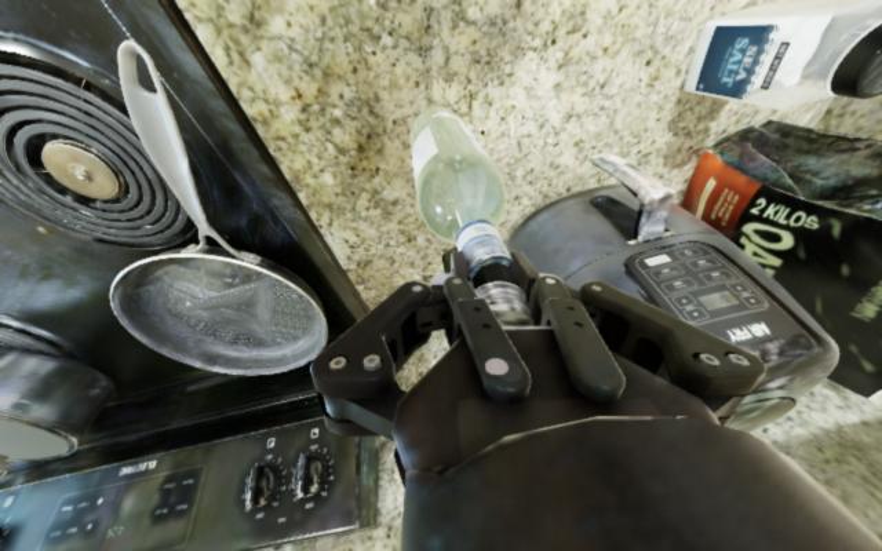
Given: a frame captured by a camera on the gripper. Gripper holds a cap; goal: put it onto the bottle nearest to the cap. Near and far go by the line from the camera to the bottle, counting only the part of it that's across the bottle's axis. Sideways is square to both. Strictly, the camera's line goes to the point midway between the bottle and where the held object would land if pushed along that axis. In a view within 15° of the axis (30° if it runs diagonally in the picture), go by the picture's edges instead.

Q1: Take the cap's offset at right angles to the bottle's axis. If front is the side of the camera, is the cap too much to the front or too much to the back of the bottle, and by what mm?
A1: Too much to the front, 5 mm.
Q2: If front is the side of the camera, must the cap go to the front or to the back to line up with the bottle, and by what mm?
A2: To the back, 5 mm.
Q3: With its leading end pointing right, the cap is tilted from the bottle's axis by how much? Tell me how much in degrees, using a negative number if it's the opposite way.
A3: 6.0
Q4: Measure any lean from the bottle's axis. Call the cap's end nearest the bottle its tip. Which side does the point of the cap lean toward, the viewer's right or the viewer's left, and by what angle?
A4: The viewer's right, 6.0°
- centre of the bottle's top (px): (499, 296)
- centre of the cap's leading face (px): (495, 302)
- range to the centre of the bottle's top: 15.2 cm
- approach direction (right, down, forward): [-0.12, -0.65, 0.75]
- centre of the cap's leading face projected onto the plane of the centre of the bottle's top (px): (492, 293)
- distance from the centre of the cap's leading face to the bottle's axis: 6 mm
